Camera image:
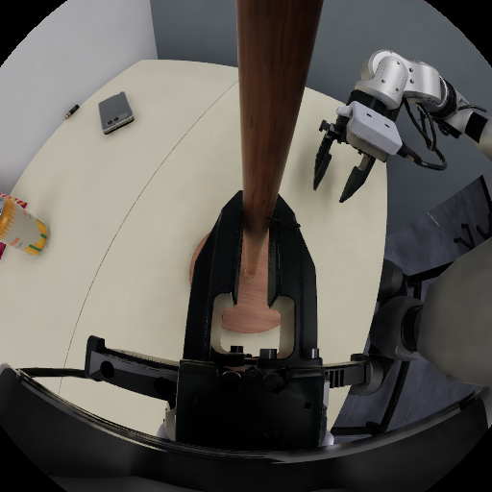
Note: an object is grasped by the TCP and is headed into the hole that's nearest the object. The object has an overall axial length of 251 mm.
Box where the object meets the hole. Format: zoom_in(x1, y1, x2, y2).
zoom_in(200, 240, 300, 340)
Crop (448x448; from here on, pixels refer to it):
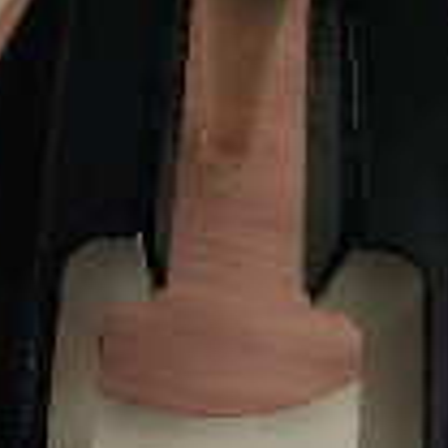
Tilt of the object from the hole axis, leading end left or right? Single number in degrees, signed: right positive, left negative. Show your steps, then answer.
Leading end at (230, 133)
50 mm back along its center line: (235, 94)
If it were straight, that would be at (260, 82)
The difference has a component of 25.0 px left
At about 5.03 px/mm, that's 25.0 / 5.03 = 5.0 mm
Its top leans asin(5.0 / 50) = 6° that way, so its leading end points right
Answer: 6
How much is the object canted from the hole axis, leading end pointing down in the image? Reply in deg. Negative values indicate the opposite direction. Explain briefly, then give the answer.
Leading end at (230, 133)
50 mm back along its center line: (235, 94)
If it were straight, that would be at (260, 82)
The difference has a component of 12.3 px down in the image
At about 4.92 px/mm, that's 12.3 / 4.92 = 2.5 mm
Its top leans asin(2.5 / 50) = 3° that way, so its leading end points up in the image
Answer: -3
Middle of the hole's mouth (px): (222, 147)
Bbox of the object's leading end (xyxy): [206, 109, 254, 157]
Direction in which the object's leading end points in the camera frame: [0.01, 0.26, 0.96]
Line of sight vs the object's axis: 9 deg
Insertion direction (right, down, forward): [-0.09, 0.31, 0.95]
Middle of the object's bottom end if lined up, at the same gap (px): (231, 132)
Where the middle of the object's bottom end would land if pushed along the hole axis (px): (221, 148)
